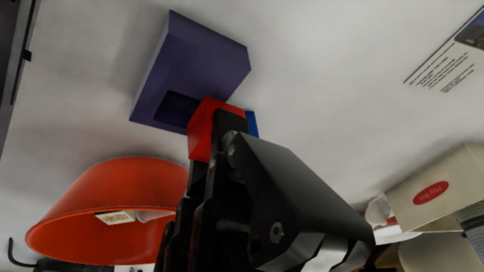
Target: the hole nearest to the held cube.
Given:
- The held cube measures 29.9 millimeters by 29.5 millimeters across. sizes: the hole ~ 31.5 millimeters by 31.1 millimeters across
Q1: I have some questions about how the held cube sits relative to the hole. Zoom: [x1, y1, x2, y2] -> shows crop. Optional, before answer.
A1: [130, 20, 310, 200]
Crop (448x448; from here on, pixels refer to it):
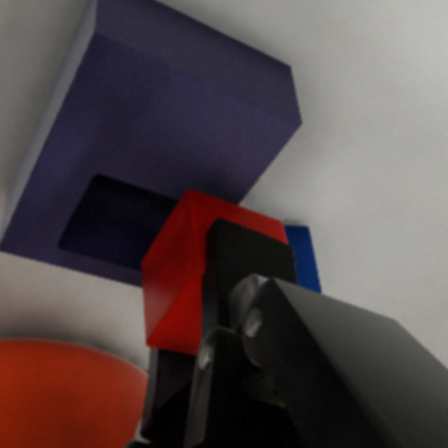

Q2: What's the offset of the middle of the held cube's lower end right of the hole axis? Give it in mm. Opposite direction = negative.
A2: +22

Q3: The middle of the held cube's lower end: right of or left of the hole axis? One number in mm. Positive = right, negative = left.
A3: +22

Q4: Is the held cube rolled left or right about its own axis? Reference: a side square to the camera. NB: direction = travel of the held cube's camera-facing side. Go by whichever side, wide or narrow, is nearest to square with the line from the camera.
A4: Right

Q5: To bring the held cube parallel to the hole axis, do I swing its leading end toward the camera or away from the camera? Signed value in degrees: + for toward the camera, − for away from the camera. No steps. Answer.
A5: +5.6

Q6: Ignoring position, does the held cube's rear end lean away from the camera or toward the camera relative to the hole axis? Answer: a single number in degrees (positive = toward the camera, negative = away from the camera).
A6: +5.6

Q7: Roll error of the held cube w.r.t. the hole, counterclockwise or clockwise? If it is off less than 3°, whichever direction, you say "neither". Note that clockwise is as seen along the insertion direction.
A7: neither

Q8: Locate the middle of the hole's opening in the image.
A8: (130, 229)

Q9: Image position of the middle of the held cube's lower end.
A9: (210, 241)

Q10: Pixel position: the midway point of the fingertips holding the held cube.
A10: (216, 281)

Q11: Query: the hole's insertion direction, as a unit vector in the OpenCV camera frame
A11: [-0.11, -0.80, 0.59]

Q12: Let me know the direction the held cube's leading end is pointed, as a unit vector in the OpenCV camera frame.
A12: [-0.17, -0.74, 0.66]

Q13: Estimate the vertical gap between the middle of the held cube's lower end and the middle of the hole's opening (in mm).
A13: 4

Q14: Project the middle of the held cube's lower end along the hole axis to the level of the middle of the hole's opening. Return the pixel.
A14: (210, 229)
